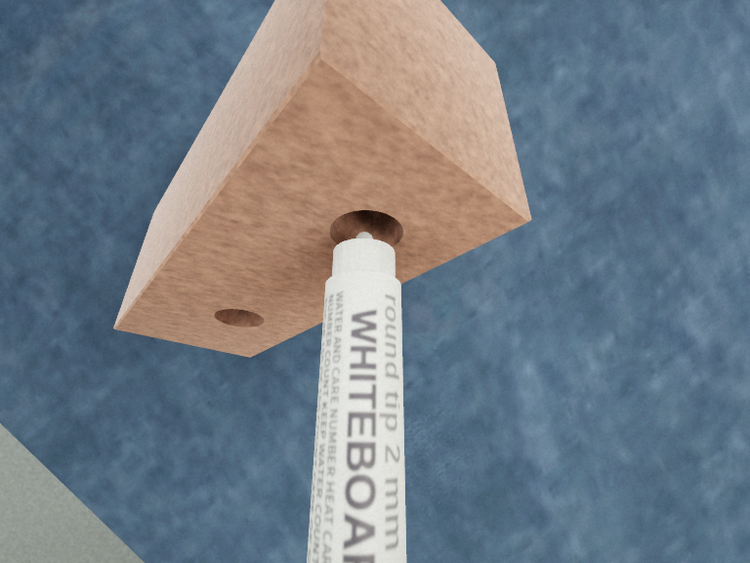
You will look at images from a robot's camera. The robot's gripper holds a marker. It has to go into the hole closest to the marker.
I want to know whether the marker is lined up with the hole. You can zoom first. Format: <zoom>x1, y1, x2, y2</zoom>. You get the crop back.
<zoom>200, 113, 650, 563</zoom>
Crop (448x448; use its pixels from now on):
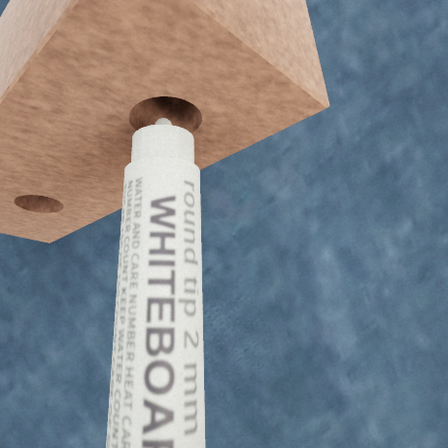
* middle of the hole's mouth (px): [165, 119]
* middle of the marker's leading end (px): [163, 119]
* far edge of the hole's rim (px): [164, 139]
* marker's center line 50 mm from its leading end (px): [157, 367]
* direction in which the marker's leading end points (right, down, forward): [0.01, -0.92, 0.39]
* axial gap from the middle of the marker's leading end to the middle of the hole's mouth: 2 mm
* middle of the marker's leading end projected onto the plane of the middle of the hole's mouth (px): [163, 112]
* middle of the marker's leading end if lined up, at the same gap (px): [165, 126]
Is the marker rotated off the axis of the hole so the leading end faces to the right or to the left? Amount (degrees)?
0°
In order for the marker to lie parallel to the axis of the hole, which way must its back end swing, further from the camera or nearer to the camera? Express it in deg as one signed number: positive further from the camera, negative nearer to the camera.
-5
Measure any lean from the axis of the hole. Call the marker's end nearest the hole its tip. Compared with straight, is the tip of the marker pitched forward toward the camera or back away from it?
The tip is pitched forward toward the camera.
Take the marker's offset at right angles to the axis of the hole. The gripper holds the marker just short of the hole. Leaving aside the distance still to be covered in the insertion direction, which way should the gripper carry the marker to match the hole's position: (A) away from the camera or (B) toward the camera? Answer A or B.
A
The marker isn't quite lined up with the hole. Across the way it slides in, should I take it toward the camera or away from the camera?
away
